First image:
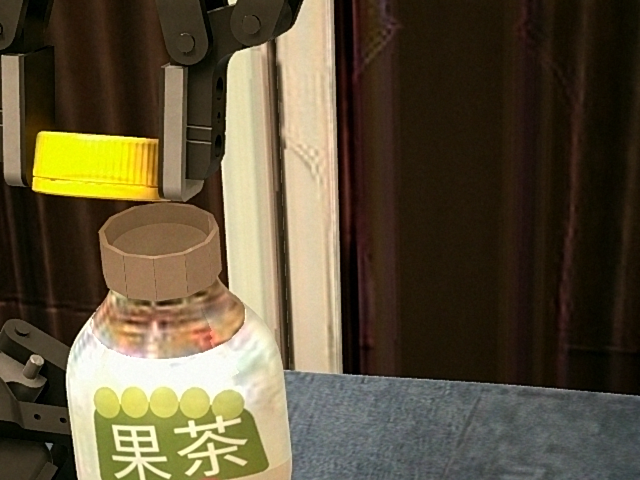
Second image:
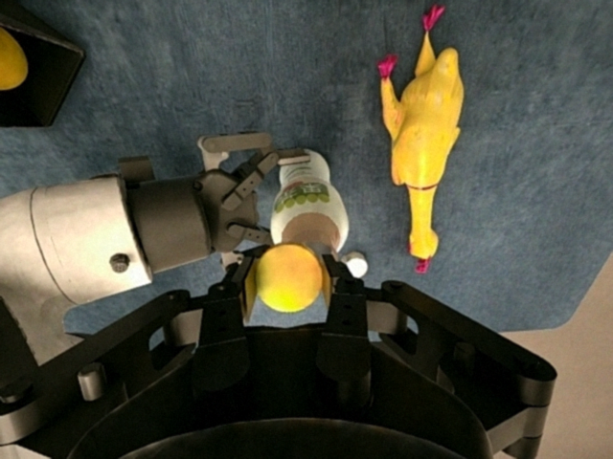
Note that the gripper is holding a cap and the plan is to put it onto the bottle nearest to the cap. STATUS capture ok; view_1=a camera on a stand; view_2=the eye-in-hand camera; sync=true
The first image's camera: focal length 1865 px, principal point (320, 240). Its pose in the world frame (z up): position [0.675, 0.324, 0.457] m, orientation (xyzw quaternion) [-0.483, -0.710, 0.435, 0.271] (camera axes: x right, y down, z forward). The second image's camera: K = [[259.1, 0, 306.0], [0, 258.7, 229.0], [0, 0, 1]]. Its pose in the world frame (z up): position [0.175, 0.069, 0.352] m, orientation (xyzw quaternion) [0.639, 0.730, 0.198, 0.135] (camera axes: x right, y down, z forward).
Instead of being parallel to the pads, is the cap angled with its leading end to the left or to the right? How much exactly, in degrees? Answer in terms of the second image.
0°
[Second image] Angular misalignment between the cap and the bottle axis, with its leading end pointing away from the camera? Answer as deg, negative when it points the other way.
+26
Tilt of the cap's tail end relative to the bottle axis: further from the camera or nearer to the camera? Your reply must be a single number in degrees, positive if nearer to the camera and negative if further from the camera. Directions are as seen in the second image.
+26
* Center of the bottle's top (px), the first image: (158, 229)
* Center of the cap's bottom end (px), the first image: (102, 195)
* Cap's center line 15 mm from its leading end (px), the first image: (106, 142)
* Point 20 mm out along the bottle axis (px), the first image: (153, 165)
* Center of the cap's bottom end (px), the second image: (289, 272)
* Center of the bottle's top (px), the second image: (313, 261)
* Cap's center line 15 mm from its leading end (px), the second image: (288, 277)
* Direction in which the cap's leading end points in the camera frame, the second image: [-0.05, -0.03, 1.00]
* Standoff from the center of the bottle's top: 10 mm
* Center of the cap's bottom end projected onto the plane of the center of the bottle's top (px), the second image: (289, 263)
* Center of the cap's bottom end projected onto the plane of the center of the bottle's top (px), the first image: (105, 226)
